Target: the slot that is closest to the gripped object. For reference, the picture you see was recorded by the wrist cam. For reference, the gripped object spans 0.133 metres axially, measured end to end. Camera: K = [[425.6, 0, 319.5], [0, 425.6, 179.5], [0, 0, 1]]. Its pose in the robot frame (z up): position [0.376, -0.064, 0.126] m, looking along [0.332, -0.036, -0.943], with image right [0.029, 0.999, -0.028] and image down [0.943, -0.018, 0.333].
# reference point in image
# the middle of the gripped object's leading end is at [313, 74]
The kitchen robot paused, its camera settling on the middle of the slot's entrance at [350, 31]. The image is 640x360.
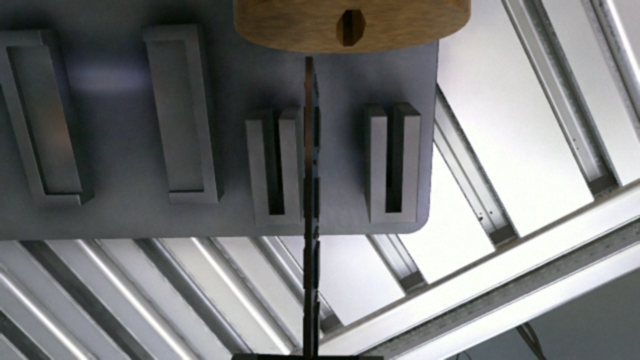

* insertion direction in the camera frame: [-0.02, -1.00, -0.10]
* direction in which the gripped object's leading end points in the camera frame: [0.01, -1.00, -0.03]
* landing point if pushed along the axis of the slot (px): [312, 24]
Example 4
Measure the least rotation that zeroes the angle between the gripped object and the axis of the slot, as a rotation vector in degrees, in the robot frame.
[0, 4, 1]
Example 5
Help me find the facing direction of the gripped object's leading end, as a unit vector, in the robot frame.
[-0.95, 0.02, -0.31]
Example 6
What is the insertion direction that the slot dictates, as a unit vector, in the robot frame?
[-0.97, 0.00, -0.24]
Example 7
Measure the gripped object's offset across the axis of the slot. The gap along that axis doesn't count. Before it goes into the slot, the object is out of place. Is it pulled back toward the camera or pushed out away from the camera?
Pulled back
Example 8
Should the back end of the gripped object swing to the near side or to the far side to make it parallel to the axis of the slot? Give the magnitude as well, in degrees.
4 deg to the far side
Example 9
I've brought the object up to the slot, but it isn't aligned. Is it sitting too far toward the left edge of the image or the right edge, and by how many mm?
The left edge, 8.6 mm
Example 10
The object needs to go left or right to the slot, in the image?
Right
